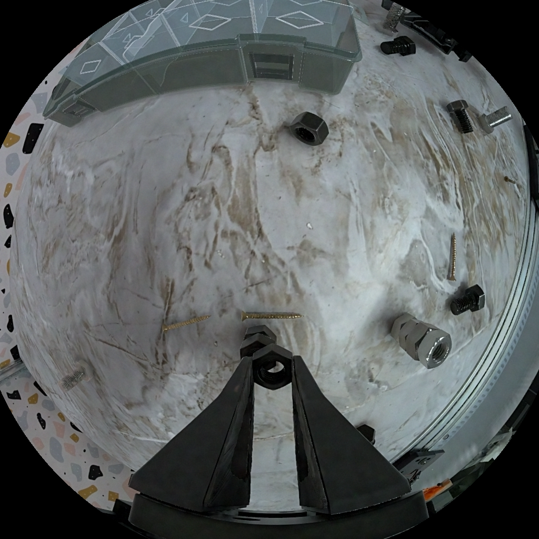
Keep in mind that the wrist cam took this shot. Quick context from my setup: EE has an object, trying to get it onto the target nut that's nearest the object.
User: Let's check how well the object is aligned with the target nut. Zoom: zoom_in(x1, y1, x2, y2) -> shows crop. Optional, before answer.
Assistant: zoom_in(190, 270, 330, 410)
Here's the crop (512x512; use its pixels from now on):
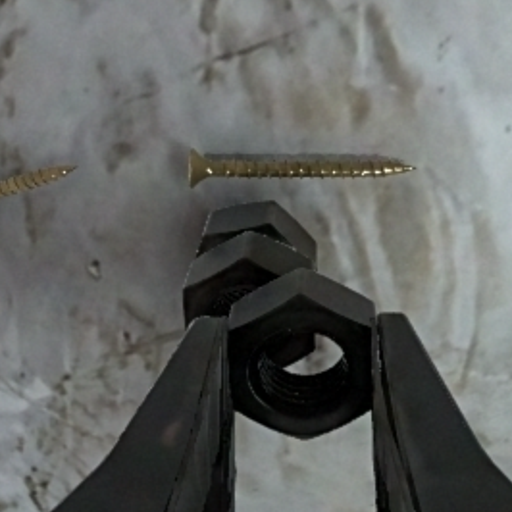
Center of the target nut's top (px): (248, 324)
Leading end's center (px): (304, 336)
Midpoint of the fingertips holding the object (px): (303, 349)
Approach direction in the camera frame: [0.04, -0.13, 0.99]
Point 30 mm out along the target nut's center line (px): (227, 448)
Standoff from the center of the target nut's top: 0.6 cm
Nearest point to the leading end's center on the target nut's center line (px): (245, 344)
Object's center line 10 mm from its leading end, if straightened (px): (302, 375)
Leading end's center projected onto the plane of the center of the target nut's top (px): (305, 317)

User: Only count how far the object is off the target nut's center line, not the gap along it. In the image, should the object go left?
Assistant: Yes

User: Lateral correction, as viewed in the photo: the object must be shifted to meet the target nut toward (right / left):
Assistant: Left

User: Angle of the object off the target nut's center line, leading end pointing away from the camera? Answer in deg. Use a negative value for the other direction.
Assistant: 7

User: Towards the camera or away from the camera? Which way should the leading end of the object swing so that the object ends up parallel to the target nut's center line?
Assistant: Towards

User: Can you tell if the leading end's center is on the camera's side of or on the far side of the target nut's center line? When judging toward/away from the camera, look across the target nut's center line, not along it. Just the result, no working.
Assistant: Camera's side

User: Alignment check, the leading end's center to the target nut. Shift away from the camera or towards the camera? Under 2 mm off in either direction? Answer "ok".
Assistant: Away
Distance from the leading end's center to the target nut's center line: 0.9 cm
